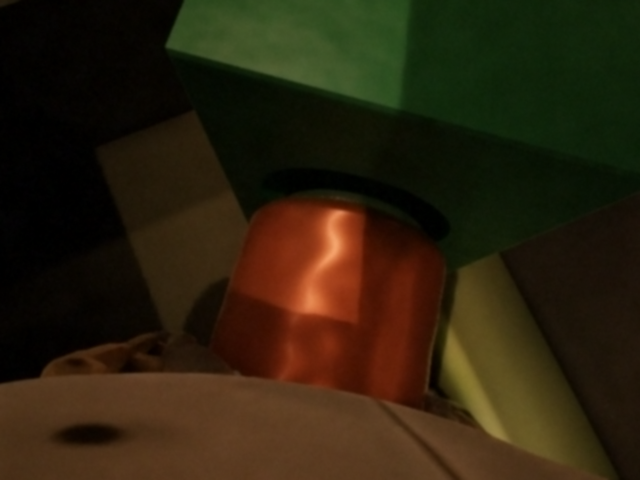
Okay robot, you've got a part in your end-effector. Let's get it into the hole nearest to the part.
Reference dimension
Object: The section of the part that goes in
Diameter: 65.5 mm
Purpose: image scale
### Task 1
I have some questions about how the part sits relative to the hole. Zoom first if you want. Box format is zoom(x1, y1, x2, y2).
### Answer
zoom(180, 90, 510, 420)
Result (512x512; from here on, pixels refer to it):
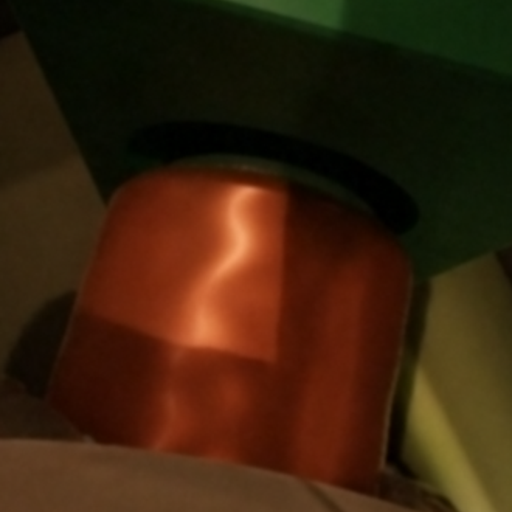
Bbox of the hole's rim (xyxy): [124, 121, 419, 240]
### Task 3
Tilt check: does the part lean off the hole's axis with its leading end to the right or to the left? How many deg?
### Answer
Left, 1°
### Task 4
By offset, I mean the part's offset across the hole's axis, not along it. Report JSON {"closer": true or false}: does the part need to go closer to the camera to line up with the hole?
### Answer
{"closer": false}
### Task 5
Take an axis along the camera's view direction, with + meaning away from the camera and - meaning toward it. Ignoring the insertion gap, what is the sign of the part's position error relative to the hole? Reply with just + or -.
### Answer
-
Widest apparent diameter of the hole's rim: 304 px
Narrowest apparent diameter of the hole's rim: 96 px
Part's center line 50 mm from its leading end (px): [209, 438]
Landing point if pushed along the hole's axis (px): [270, 187]
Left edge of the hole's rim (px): [123, 154]
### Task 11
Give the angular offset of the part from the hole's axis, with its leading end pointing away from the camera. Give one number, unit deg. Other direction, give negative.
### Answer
5
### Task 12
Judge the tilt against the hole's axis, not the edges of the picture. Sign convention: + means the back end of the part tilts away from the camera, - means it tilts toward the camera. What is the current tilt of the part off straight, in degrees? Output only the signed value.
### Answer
-5
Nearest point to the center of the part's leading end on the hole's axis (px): [262, 209]
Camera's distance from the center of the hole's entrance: 14.6 cm
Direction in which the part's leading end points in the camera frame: [0.25, -0.92, 0.31]
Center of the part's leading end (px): [266, 206]
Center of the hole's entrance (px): [266, 191]
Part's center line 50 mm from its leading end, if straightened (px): [206, 437]
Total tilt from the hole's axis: 5°
